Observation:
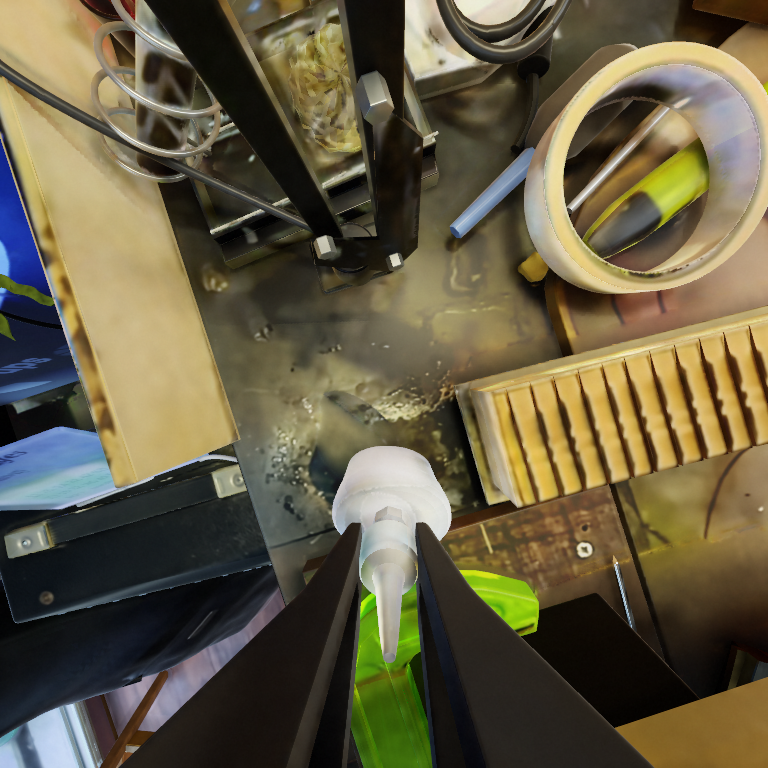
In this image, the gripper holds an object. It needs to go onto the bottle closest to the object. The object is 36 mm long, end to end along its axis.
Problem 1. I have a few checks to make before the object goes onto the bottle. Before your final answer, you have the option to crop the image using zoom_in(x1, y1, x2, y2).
zoom_in(270, 480, 510, 720)
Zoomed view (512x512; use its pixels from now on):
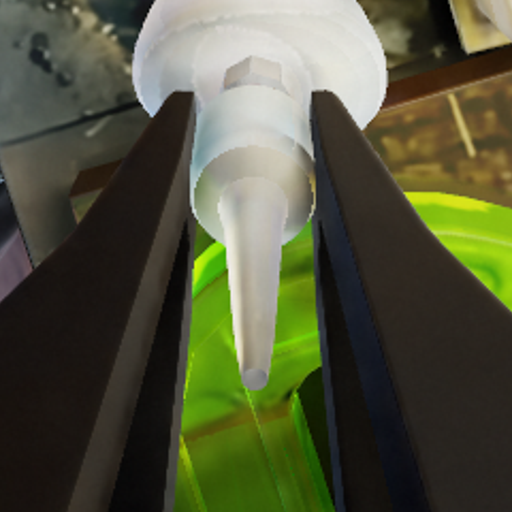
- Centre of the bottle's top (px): (256, 112)
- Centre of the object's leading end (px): (252, 140)
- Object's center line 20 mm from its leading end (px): (253, 252)
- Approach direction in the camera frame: [0.02, -0.02, 1.00]
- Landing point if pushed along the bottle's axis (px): (253, 95)
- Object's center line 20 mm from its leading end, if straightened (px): (252, 223)
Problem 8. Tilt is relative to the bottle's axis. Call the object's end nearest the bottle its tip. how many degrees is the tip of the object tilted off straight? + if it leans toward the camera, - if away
+10°
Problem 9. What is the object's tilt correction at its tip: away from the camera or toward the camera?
The tip needs 10° away from the camera.
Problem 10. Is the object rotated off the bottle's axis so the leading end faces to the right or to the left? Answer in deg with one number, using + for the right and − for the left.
-1
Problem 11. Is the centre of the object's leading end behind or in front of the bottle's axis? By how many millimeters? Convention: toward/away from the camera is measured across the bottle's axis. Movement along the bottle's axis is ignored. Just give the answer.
2.7 mm in front
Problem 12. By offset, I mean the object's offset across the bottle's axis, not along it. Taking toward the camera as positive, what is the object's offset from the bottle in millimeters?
2.7 mm
